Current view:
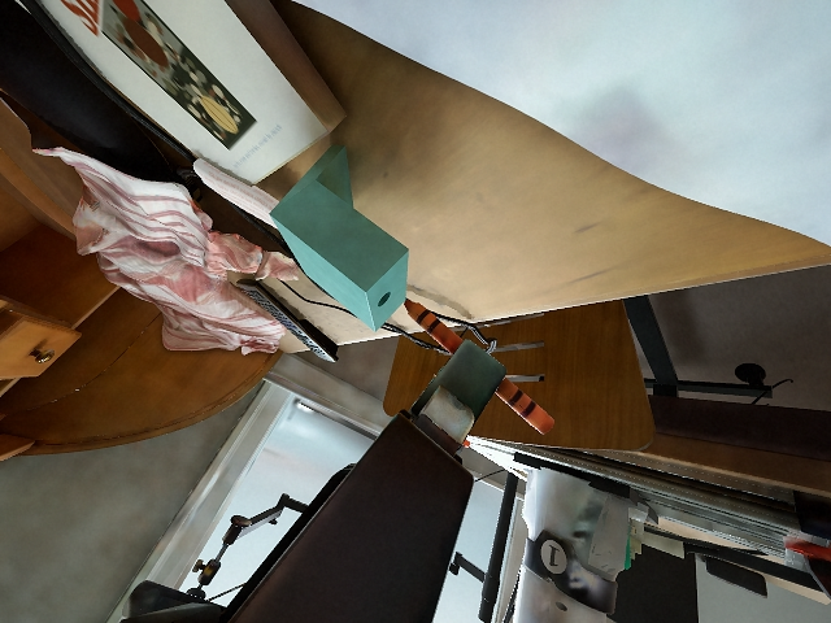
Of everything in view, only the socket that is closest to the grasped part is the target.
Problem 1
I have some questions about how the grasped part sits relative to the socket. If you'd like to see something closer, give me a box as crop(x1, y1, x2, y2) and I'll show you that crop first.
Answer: crop(320, 230, 450, 360)
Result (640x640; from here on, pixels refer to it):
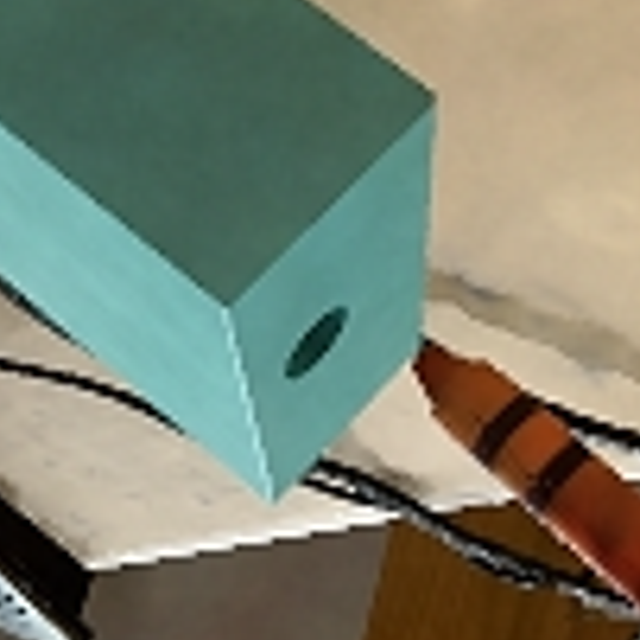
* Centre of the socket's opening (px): (316, 343)
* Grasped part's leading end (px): (420, 355)
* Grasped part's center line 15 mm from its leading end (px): (536, 457)
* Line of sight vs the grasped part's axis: 74 degrees
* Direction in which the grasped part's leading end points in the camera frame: [-0.73, -0.64, 0.23]
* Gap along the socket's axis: 8.9 mm
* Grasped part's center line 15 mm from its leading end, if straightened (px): (542, 452)
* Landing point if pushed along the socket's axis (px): (351, 300)

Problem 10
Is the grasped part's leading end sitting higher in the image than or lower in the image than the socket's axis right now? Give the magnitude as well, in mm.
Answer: 5.3 mm higher
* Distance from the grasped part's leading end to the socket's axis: 5.3 mm
